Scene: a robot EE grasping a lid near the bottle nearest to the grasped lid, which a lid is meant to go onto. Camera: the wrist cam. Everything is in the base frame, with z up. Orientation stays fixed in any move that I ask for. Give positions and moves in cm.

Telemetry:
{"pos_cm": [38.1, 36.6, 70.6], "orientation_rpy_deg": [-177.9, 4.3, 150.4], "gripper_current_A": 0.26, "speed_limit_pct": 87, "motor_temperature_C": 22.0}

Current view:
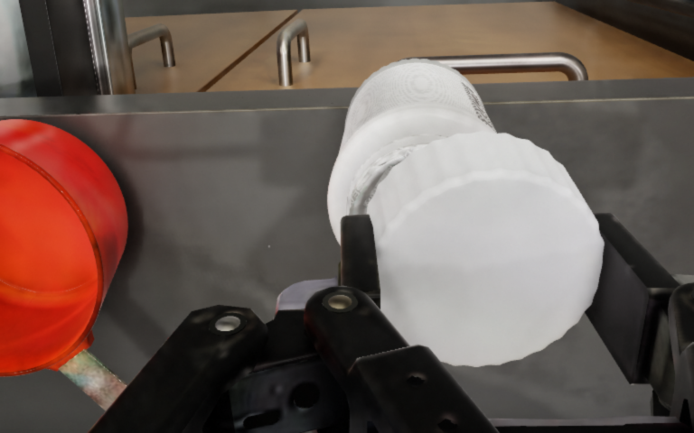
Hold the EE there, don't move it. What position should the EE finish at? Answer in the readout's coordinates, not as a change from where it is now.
[38.1, 36.6, 70.6]
